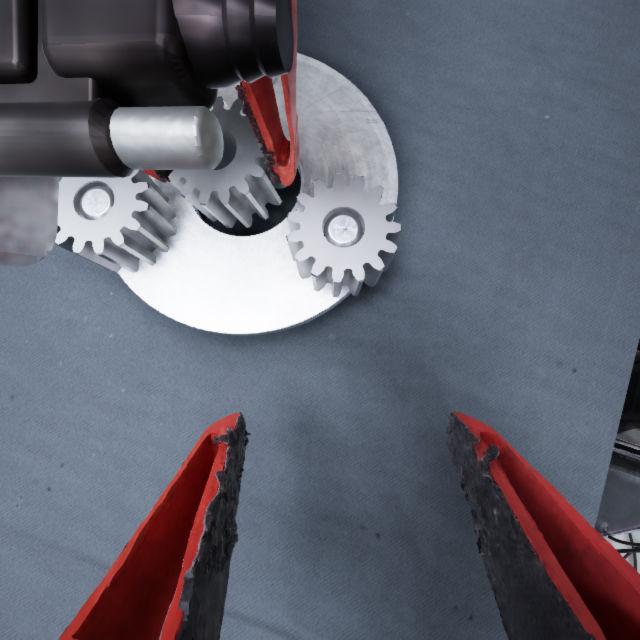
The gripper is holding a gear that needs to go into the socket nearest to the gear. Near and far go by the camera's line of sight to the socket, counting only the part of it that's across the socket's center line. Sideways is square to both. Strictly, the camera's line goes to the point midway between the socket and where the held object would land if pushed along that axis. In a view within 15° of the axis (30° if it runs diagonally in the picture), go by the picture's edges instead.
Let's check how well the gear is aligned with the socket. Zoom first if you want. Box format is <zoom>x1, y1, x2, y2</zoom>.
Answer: <zoom>110, 80, 320, 290</zoom>
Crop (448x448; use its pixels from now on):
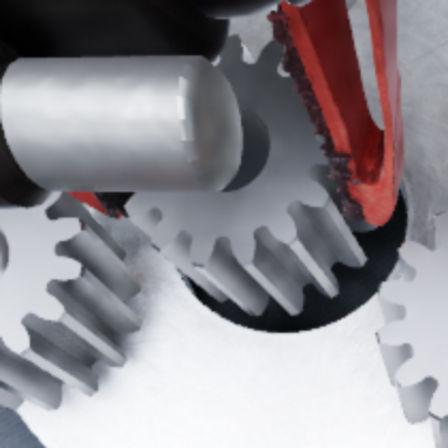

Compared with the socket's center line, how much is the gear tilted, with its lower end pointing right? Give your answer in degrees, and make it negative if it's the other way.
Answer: +7

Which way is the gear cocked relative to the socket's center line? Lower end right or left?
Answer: right

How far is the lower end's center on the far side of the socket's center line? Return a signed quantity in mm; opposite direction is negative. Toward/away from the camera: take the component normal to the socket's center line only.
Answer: -1.8

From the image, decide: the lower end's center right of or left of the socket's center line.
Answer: left

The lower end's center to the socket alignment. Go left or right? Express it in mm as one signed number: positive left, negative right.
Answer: -1.5

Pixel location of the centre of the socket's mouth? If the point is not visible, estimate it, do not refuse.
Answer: [287, 216]

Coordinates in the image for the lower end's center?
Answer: [279, 217]

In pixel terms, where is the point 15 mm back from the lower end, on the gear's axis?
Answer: [250, 179]

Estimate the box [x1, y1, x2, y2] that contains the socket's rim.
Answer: [167, 106, 407, 332]

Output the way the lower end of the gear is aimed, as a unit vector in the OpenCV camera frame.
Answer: [0.14, 0.09, 0.99]

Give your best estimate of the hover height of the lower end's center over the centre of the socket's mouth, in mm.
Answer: 4.0 mm

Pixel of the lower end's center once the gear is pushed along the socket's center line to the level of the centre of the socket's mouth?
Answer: [283, 226]

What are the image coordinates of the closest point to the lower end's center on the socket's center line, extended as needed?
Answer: [282, 206]
